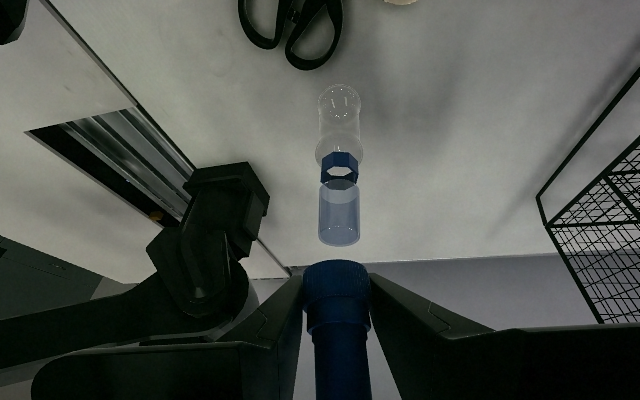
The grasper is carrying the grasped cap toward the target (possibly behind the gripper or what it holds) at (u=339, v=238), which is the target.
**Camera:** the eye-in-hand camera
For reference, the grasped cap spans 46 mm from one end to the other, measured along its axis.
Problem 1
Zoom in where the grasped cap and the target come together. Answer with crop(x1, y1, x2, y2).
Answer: crop(210, 140, 470, 400)
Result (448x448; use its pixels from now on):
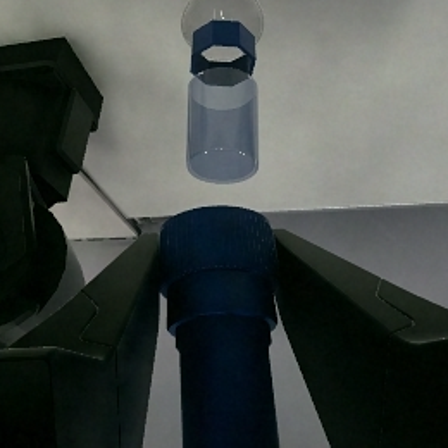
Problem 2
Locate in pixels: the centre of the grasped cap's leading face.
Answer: (215, 232)
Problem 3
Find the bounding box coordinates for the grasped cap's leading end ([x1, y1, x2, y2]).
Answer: [159, 204, 271, 255]
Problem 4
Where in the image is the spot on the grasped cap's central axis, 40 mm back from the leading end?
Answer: (230, 436)
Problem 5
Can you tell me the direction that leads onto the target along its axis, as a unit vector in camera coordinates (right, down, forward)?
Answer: [0.05, -0.80, 0.60]
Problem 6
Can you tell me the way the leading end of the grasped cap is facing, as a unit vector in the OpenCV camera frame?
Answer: [-0.03, -0.74, 0.67]
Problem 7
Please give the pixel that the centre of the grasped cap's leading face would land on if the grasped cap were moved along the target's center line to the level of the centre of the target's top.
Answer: (215, 163)
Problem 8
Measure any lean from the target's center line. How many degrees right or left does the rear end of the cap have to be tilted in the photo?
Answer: 4.6° left.
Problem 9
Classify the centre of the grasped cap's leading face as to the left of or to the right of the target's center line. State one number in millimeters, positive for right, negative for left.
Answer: -1.8
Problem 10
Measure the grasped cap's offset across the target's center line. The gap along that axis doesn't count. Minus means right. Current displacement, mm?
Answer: 1.8 mm
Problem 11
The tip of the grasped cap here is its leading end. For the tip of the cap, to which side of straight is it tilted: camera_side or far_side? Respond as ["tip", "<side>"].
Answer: ["tip", "far_side"]
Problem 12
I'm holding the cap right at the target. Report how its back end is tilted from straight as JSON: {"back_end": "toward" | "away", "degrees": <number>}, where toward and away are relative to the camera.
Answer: {"back_end": "toward", "degrees": 5.1}
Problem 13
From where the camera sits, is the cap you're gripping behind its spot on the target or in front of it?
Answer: In front
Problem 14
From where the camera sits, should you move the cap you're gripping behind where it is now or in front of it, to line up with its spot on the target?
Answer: Behind
